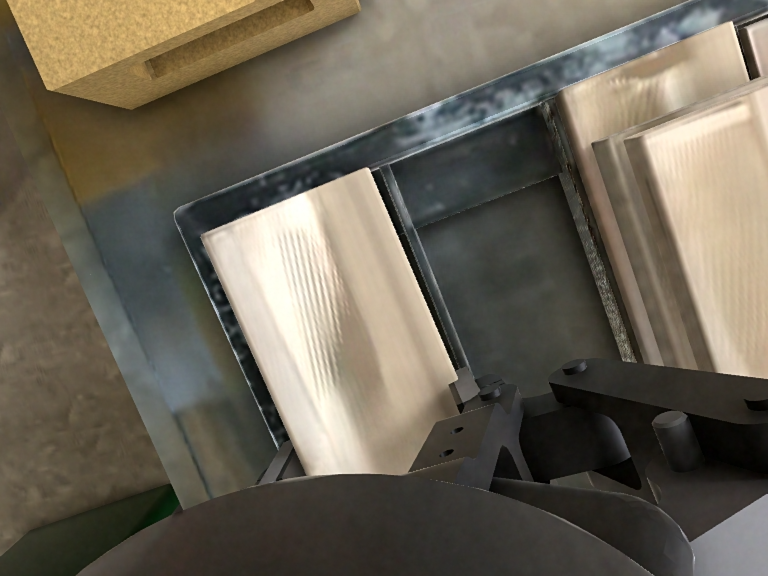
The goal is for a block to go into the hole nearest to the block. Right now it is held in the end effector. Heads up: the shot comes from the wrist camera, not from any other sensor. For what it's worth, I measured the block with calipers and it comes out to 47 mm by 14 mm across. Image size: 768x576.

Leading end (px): (285, 203)
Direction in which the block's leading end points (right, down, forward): [-0.39, -0.92, -0.06]
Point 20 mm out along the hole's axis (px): (253, 113)
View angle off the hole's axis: 73 deg
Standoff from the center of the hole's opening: 44.5 mm
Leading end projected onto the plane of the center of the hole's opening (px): (219, 40)

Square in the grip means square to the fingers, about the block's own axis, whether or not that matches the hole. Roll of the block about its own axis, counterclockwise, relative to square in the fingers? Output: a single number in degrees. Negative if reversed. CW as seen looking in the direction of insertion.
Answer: -10

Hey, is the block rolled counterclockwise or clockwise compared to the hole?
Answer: Clockwise

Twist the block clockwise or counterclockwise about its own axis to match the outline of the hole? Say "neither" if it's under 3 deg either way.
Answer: Counterclockwise

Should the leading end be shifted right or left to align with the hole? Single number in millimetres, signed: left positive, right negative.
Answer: -0.8

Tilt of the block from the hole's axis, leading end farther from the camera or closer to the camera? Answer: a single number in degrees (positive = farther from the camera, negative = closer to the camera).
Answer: 5

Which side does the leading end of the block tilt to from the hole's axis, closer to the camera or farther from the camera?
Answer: Farther

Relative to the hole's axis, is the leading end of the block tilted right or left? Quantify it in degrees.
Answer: Left, 1 deg

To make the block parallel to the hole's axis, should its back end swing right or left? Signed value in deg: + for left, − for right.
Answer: 1
